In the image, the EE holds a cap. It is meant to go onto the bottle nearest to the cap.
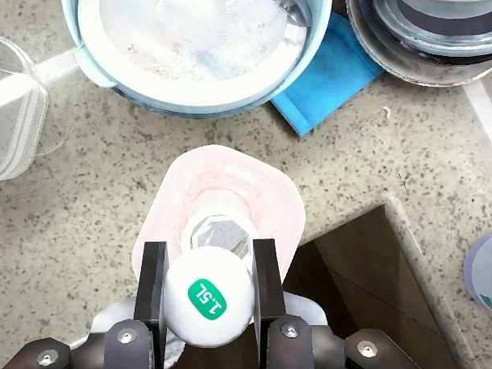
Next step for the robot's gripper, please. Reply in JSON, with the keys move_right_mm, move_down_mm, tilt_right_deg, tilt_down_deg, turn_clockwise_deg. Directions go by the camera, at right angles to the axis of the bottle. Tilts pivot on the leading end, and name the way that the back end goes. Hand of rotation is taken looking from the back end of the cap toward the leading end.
{"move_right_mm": 5.4, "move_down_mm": -13.2, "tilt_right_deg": 0, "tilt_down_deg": 2, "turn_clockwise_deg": 0}
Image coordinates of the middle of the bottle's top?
(223, 247)
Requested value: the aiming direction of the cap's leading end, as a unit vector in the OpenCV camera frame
[-0.04, 0.08, 1.00]
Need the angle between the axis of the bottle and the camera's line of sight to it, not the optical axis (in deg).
5°
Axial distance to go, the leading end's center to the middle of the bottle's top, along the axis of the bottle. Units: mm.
Hard to tell from nearly end-on: about 12 to 34 mm. A look from the side would help.
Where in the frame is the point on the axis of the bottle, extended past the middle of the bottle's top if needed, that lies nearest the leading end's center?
(224, 252)
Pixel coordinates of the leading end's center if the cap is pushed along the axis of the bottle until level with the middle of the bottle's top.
(209, 281)
